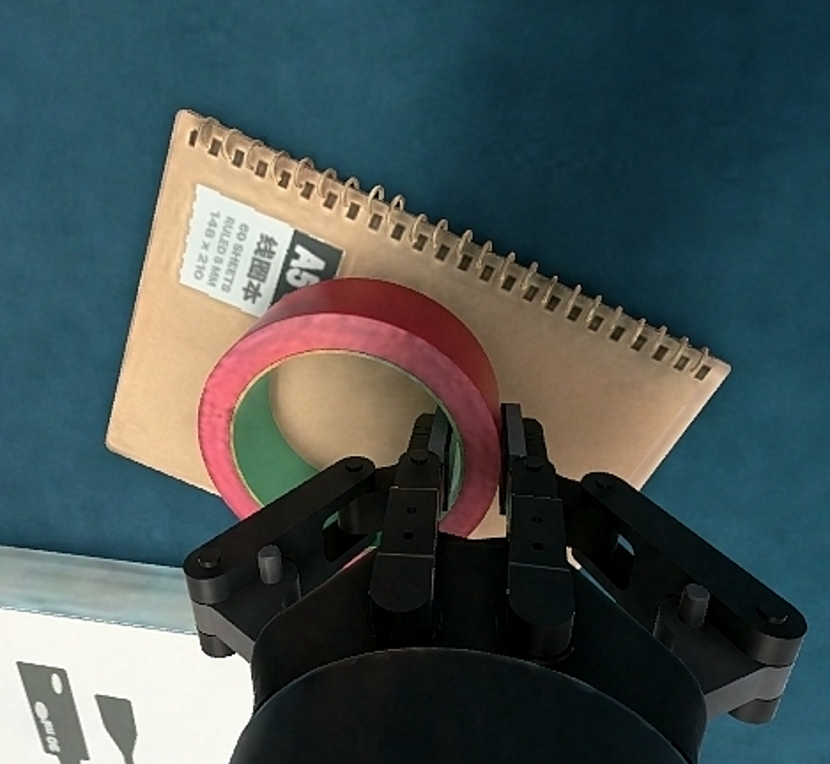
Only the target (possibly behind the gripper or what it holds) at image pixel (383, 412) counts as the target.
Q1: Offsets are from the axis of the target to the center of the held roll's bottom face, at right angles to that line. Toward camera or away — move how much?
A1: 2.4 mm away from the camera.
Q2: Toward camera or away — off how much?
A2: 2.4 mm toward the camera.
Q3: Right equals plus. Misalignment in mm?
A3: -7.7 mm
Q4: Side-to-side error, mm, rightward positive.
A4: -7.7 mm
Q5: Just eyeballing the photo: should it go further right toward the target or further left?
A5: It should go further right.
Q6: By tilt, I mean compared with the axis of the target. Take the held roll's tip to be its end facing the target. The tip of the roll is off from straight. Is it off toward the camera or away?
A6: toward
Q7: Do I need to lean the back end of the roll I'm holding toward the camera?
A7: Yes.
